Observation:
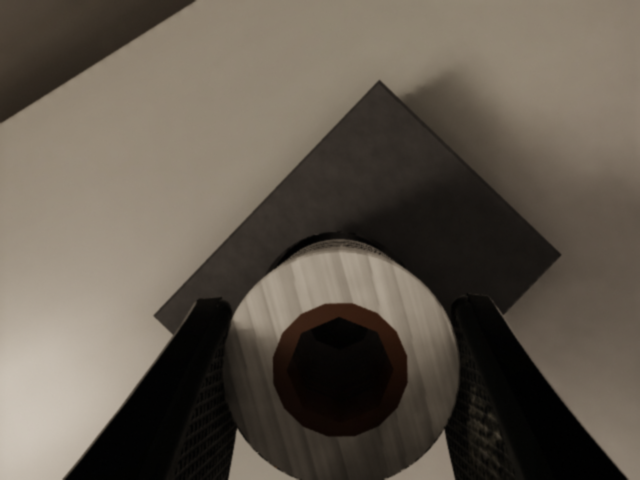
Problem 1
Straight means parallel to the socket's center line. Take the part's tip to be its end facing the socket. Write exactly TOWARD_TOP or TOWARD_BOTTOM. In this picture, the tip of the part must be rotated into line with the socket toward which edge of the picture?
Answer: TOWARD_BOTTOM
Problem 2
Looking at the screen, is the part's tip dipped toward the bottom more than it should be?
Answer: No
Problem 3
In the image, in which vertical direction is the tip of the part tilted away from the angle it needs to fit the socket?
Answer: Up
